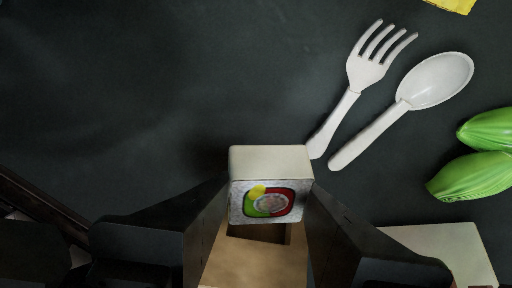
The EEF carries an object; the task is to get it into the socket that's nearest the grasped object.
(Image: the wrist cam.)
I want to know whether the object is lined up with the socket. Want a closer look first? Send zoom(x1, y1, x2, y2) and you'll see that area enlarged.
zoom(180, 110, 320, 250)
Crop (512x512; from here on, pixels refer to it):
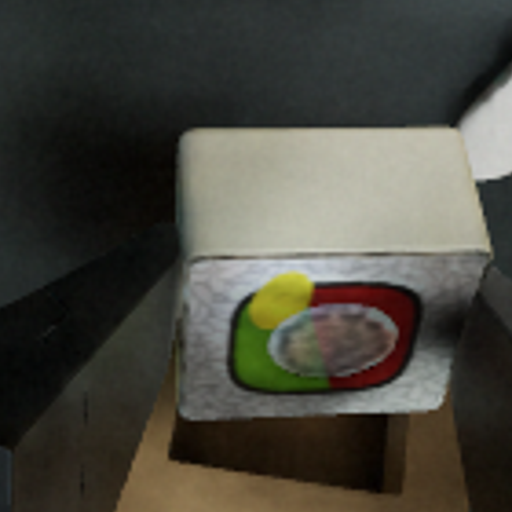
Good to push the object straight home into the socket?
No. Tilt the object's rear end 6 degrees right and 12 degrees to the near side, pivoting on its leading end. Turn it 11 degrees clockwise, as seen from its rear end. Shift the object 2 mm right and 3 mm to the far side. Then slide it straight in.
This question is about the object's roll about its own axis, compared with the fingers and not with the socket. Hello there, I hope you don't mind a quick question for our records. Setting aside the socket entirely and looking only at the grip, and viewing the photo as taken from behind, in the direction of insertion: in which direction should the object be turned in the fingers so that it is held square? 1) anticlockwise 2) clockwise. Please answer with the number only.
2
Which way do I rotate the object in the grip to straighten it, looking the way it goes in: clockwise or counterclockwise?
clockwise
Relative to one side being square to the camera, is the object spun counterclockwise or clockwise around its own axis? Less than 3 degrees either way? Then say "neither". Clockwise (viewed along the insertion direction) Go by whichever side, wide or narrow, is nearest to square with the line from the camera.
counterclockwise
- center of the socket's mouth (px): (293, 410)
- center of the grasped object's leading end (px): (302, 351)
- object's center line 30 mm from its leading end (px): (323, 219)
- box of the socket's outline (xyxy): [166, 327, 412, 497]
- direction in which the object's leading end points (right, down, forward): [-0.07, 0.69, 0.72]
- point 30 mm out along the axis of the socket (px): (317, 346)
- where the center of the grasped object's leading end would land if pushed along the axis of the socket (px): (278, 420)
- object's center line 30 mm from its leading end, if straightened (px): (332, 266)
